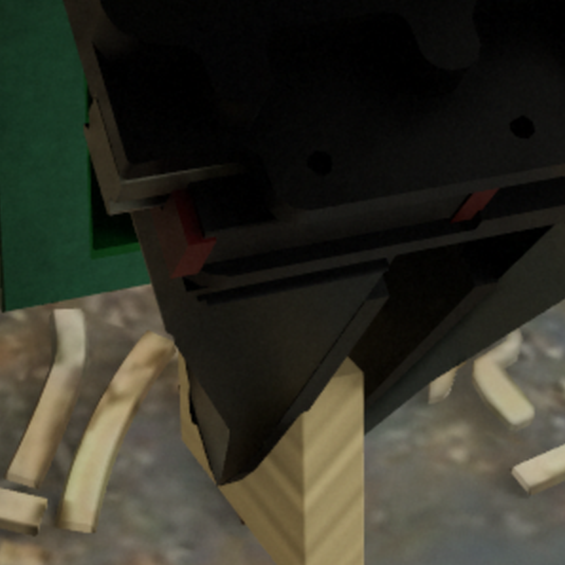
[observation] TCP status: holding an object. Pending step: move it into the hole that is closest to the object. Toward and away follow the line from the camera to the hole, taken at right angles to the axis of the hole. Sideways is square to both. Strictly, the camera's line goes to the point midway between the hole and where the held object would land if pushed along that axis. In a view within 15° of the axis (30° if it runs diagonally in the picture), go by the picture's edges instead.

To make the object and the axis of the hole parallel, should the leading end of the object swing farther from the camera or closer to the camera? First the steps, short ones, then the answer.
If it were straight, the object would be seen about 37° from end-on
It's seen about 33° from end-on
Its rear end leans 37 - 33 = 4° closer to the camera, so its leading end points farther from the camera
=> closer
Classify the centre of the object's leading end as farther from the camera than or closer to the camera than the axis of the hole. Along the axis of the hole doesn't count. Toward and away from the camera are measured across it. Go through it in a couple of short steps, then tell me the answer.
Leading end at (204, 337), hole at (119, 149)
Gap along the axis ≈ 22.9 mm
Pushed straight in, it lands at (149, 260)
Its miss has a component of 106.9 px farther from the camera
Scale that way ≈ 5.88 px/mm
Offset = 106.9 / 5.88 = 18.2 mm
=> farther
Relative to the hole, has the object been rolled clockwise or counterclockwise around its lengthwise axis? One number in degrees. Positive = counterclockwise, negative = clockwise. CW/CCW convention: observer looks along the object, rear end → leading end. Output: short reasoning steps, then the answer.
Across its leading end, its midline runs from (176, 343) to (231, 332)
Matched to the hole, that would run from (176, 343) to (231, 332)
So it's rolled about 0°
=> 0
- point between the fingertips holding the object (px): (241, 378)
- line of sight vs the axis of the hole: 32°
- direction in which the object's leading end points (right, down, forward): [-0.38, -0.36, 0.86]
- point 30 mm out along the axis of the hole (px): (193, 247)
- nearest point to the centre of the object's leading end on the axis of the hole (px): (174, 222)
